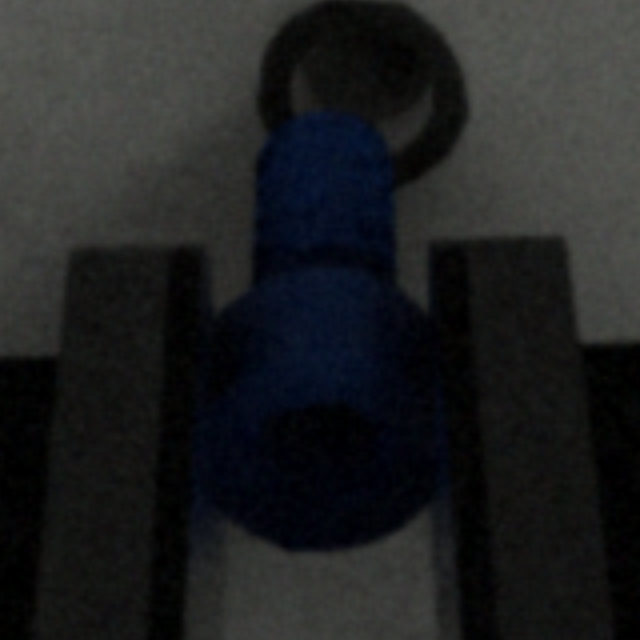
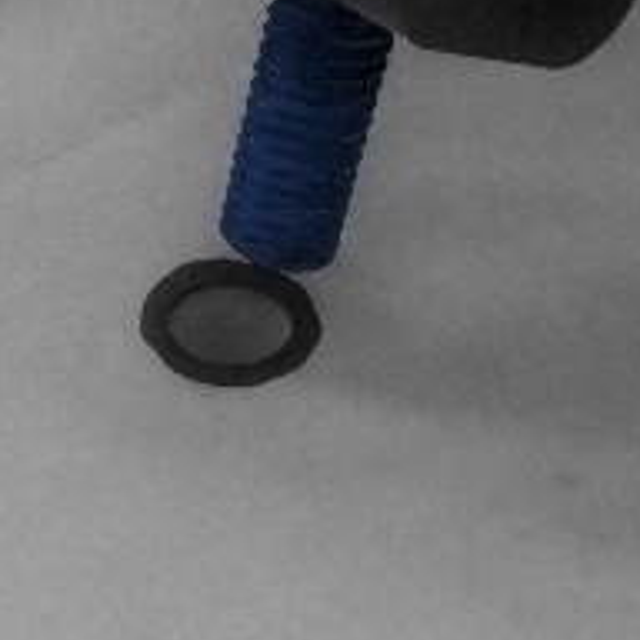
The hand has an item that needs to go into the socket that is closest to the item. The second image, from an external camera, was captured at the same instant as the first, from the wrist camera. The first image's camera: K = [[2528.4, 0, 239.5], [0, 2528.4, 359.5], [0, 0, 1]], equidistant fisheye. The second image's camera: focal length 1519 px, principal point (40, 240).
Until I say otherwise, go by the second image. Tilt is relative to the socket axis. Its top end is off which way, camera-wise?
Away from the camera.
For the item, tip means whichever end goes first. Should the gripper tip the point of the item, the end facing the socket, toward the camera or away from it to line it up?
Away from it
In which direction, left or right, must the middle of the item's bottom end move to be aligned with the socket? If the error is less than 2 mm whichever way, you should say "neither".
left
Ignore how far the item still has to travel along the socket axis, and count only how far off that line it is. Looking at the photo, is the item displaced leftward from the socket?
No
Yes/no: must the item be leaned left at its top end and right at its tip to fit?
yes
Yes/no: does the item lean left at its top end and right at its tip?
no
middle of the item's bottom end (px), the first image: (324, 164)
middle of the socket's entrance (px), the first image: (361, 97)
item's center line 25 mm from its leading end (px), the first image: (327, 415)
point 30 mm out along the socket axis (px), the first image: (337, 251)
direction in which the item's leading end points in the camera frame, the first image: [0.02, -0.58, 0.82]
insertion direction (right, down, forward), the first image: [0.09, -0.36, 0.93]
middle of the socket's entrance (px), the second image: (230, 319)
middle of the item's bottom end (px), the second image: (276, 242)
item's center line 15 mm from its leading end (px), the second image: (325, 36)
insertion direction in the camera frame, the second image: [0.05, 0.75, 0.66]
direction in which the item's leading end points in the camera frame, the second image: [-0.13, 0.86, 0.50]
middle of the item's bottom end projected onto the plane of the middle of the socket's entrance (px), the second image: (270, 322)
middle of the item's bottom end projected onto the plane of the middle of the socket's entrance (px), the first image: (330, 129)
